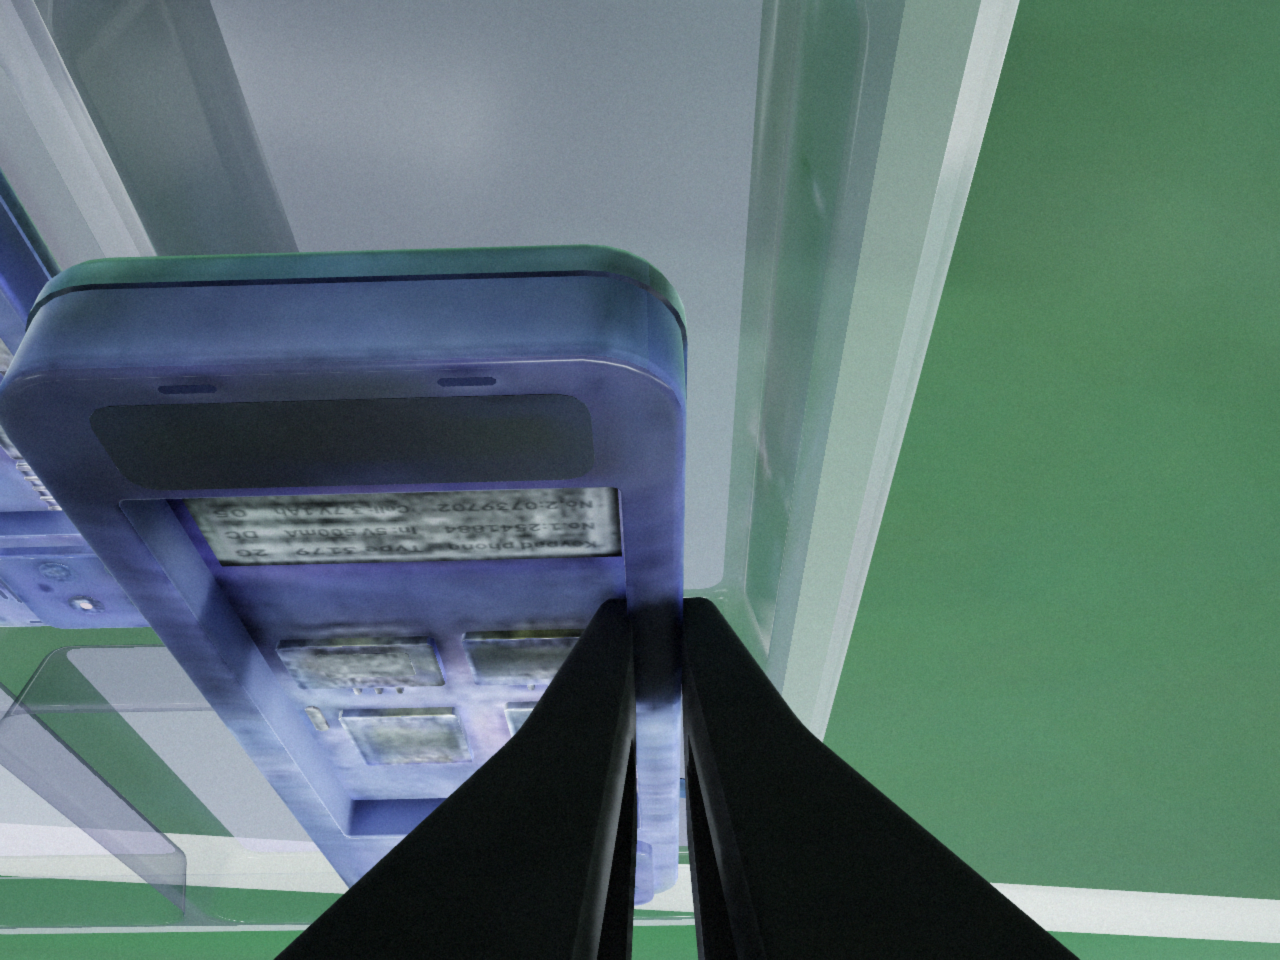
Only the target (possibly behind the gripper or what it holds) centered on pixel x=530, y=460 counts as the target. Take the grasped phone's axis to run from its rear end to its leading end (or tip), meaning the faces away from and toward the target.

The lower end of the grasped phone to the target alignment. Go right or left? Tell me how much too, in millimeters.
4.0 mm right

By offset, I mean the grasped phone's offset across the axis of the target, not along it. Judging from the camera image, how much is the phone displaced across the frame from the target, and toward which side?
4.0 mm toward the left

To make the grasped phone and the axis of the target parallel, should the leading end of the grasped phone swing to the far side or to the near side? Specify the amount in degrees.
0°

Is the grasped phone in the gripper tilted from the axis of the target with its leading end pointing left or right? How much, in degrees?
1° left

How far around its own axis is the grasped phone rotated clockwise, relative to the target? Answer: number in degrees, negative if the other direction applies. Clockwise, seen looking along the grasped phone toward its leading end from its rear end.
0

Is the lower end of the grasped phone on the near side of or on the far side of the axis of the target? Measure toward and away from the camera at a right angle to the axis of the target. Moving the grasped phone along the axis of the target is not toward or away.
Near side

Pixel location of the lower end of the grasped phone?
[486, 640]

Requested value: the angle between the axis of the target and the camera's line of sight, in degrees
51

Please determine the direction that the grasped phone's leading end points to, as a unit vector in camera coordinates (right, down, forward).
[-0.02, -0.78, 0.62]

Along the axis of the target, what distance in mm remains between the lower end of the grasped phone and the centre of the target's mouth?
34.5 mm

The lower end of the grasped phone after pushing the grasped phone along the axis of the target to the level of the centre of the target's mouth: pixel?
[505, 437]

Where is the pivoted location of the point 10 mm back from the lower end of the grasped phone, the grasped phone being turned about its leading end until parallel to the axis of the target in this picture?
[479, 711]
